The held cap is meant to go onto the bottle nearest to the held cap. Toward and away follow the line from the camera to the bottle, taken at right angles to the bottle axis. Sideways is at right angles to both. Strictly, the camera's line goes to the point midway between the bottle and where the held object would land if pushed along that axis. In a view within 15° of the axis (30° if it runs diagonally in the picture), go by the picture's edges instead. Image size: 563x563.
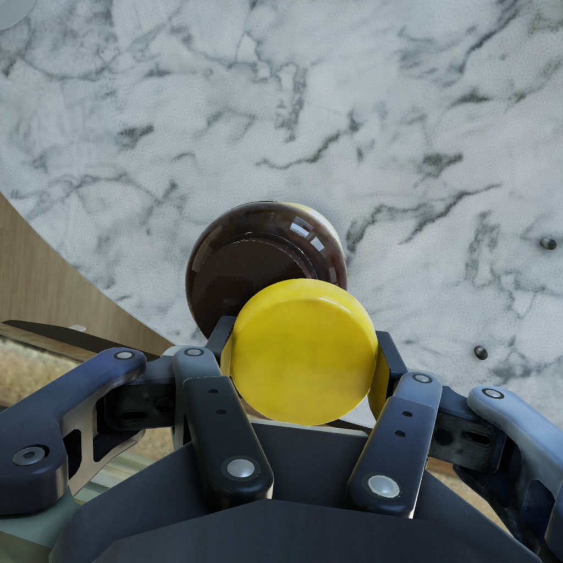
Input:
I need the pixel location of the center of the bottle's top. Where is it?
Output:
(250, 302)

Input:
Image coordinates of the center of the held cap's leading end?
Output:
(303, 346)

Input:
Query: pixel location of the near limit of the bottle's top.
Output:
(275, 246)

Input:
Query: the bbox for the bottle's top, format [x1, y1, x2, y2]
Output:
[191, 241, 311, 360]

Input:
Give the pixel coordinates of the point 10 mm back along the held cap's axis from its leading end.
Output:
(302, 359)

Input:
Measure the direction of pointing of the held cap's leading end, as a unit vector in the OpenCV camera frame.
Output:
[0.06, -0.33, 0.94]

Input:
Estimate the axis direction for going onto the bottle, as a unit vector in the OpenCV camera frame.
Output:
[0.11, -0.17, 0.98]

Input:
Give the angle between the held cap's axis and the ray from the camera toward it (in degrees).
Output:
27.8

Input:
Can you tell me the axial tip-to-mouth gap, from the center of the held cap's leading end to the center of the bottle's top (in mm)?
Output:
5.1

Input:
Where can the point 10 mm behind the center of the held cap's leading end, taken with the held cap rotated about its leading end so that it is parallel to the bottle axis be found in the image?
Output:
(301, 354)

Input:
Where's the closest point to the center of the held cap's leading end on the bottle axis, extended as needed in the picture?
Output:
(248, 304)

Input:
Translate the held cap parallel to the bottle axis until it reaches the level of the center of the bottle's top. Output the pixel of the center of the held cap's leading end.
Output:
(303, 342)

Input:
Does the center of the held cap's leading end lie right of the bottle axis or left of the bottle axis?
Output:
Right

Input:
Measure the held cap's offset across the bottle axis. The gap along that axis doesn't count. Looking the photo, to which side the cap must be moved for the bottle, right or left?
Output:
Left

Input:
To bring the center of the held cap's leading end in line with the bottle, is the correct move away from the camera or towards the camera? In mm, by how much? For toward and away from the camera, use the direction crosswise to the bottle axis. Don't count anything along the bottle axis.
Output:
5.7 mm towards

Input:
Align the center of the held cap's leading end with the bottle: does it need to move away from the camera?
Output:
No

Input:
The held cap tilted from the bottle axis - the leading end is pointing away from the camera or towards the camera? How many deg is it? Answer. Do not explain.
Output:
7.7° towards
